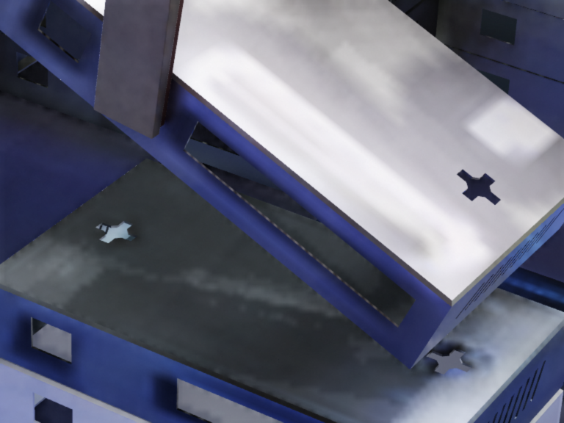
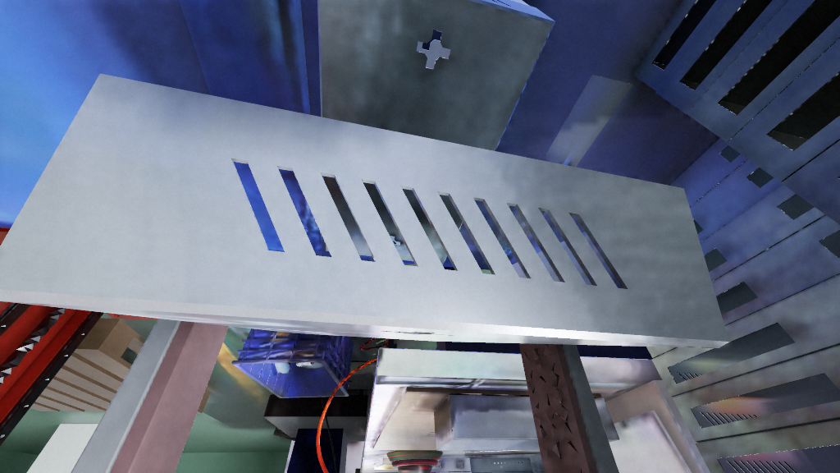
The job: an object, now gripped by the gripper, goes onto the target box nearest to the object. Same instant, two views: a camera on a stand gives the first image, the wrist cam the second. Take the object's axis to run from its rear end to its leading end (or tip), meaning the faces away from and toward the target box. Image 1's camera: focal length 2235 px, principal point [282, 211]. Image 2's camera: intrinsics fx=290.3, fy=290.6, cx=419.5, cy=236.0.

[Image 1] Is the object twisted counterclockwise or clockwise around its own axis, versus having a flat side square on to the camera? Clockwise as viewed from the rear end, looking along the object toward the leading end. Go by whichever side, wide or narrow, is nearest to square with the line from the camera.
clockwise

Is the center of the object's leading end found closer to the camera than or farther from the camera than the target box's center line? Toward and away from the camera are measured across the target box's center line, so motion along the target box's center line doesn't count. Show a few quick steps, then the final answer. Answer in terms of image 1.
Image 1: leading end at [275, 122], target box at [275, 295]
Image 2: leading end at [386, 264], target box at [405, 171]
Let g be the gap along the axis, d the offset away from image 1's camera, and s the offset to the right in image 1
s ≈ -2.6 mm
In image 1 it looks 51.4 mm out along the axis: 0.83 g + 0.56 d = 51.4
In image 2 it looks -6.6 mm across the axis (right is positive): 0.93 d + 0.37 s = -6.6
Solving: g = 66.0 mm, d = -6.1 mm
So: closer

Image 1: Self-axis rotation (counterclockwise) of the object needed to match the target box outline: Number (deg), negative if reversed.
1

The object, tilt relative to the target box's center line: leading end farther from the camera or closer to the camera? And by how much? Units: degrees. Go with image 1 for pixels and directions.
11 degrees farther

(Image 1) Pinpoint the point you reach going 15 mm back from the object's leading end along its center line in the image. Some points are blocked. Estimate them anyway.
[294, 86]

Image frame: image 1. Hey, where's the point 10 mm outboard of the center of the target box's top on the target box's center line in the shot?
[276, 268]

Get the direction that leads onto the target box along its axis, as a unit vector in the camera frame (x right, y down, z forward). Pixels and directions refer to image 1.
[-0.04, 0.85, 0.53]

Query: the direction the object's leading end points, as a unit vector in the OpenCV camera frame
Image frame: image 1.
[-0.37, 0.66, 0.65]

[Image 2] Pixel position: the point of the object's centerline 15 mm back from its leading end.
[383, 301]

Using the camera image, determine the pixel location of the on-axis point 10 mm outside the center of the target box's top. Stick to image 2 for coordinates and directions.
[404, 182]

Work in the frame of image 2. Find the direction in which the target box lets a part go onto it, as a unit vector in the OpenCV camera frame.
[-0.02, -0.74, 0.68]

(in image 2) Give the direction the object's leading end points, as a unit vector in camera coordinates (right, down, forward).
[0.05, -0.94, 0.34]

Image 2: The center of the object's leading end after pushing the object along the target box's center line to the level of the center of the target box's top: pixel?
[393, 171]

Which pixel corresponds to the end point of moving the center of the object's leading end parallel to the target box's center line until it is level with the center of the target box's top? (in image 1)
[266, 305]

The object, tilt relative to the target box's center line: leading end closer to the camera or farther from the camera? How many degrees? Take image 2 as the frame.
23 degrees closer

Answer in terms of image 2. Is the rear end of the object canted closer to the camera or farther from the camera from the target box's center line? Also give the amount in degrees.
23 degrees farther

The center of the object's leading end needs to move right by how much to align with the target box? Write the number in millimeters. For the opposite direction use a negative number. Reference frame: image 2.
6.6

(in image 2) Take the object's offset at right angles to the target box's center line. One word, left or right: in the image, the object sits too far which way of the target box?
left
